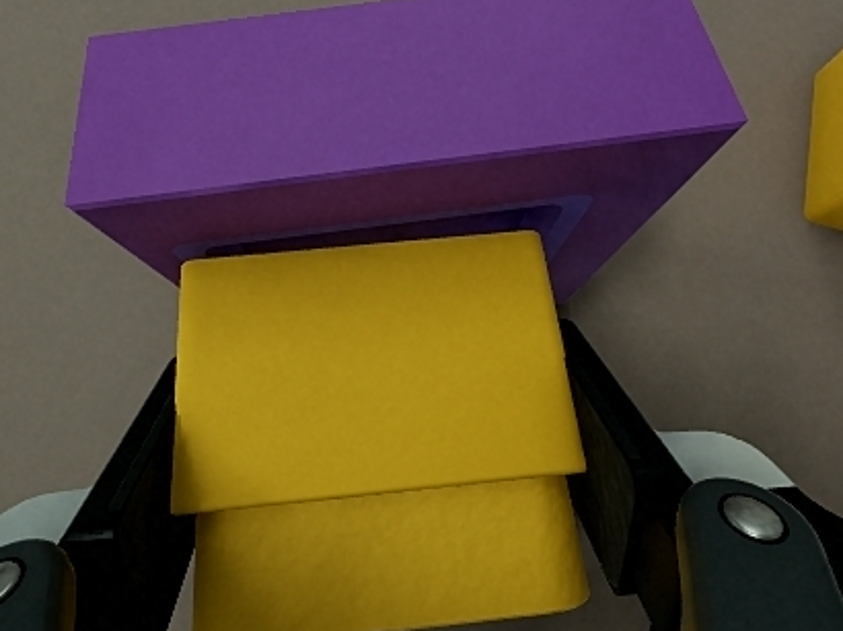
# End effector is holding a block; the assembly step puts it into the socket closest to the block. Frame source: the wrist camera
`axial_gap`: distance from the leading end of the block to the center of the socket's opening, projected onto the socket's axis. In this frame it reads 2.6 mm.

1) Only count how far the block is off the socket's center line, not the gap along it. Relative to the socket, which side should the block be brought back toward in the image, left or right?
Right
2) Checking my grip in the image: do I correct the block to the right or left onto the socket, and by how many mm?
Right, 4.6 mm
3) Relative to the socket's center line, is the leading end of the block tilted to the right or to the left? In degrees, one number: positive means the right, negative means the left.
+1
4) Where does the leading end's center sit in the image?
(366, 274)
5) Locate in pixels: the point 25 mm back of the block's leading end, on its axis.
(377, 405)
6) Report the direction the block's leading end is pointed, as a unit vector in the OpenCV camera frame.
[-0.10, -0.93, 0.36]
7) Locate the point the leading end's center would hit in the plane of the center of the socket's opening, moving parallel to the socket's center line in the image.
(364, 262)
